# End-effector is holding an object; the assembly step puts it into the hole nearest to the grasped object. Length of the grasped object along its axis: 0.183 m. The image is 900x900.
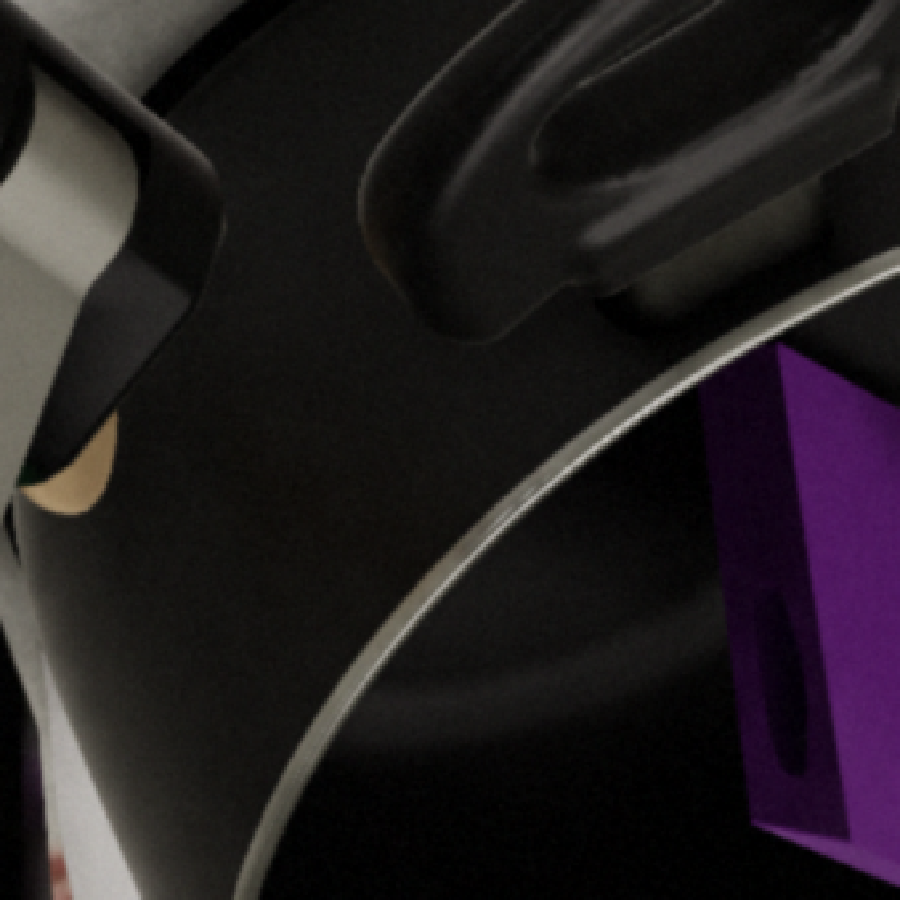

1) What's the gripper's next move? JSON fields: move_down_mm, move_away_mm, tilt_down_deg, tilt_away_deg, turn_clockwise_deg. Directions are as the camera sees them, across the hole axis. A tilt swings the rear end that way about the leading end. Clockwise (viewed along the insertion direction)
{"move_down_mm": -8.9, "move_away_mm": 1.5, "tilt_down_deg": 2, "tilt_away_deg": 13, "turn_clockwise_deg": 0}
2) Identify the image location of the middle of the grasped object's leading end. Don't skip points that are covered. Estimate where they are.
(109, 427)
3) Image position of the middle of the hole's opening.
(782, 676)
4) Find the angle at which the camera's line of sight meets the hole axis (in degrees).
30°
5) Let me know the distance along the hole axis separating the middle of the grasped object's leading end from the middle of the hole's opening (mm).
166 mm
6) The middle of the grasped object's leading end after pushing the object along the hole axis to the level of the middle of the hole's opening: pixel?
(783, 732)
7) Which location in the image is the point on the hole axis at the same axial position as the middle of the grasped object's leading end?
(119, 365)
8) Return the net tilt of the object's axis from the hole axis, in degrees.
13°
